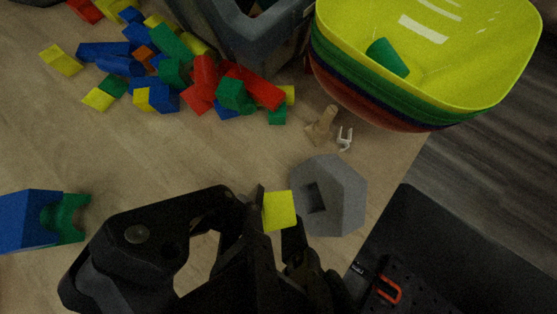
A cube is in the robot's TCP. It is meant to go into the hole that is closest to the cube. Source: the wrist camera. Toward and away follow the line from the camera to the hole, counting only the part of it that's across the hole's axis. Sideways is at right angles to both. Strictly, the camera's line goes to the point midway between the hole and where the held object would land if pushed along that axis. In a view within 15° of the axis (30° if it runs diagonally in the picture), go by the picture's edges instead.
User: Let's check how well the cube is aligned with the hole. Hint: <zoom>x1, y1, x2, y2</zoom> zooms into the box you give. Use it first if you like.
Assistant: <zoom>230, 160, 340, 270</zoom>
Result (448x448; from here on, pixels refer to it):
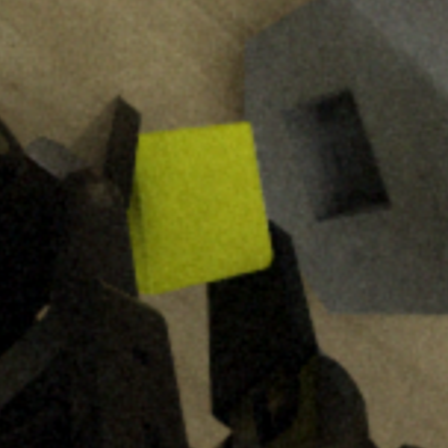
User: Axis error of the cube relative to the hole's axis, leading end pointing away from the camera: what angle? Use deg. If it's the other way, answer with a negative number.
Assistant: -0.2
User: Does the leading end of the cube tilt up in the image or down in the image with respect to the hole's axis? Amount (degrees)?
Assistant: Down, 6.2 deg
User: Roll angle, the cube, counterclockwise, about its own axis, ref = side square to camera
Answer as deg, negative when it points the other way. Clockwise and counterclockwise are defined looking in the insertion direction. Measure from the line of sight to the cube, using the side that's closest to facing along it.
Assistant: -1.3
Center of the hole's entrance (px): (331, 155)
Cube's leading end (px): (228, 195)
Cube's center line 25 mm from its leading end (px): (129, 212)
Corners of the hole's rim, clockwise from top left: (281, 111), (348, 83), (392, 209), (315, 222)
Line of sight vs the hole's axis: 49.9 deg
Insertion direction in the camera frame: [0.84, -0.09, 0.53]
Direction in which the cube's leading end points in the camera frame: [0.87, 0.01, 0.49]
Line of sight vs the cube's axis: 59.3 deg
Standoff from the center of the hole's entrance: 33.2 mm
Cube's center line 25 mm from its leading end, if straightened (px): (132, 225)
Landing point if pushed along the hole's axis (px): (333, 163)
